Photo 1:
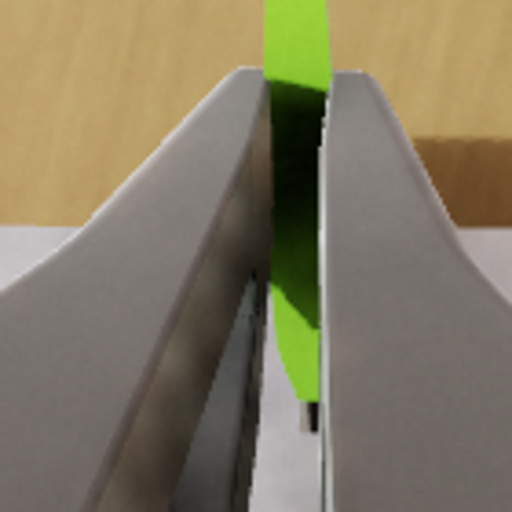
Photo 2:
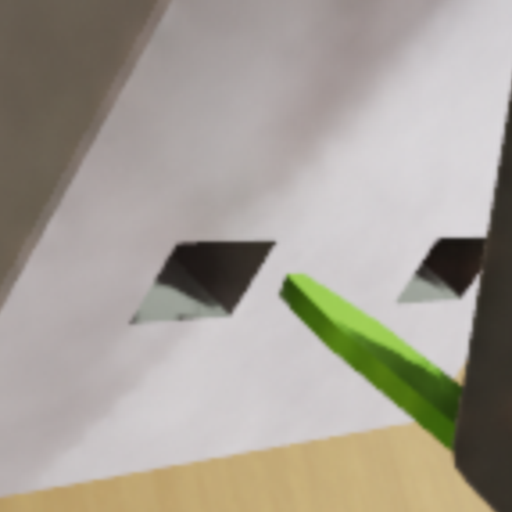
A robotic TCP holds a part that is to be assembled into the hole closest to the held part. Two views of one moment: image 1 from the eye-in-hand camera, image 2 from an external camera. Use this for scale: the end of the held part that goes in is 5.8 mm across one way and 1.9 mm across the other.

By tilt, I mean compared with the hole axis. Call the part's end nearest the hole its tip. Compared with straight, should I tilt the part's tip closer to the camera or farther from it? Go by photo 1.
Closer to the camera.
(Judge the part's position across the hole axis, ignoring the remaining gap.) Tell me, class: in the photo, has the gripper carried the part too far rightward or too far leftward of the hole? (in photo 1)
It has carried it too far leftward.
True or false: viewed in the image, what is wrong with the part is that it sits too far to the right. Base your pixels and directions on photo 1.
False
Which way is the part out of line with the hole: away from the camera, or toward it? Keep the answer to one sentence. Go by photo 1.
It is out of line toward the camera.
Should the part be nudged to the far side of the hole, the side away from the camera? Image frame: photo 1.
Yes
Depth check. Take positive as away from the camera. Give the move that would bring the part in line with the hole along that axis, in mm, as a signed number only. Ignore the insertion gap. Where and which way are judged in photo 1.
+2.1
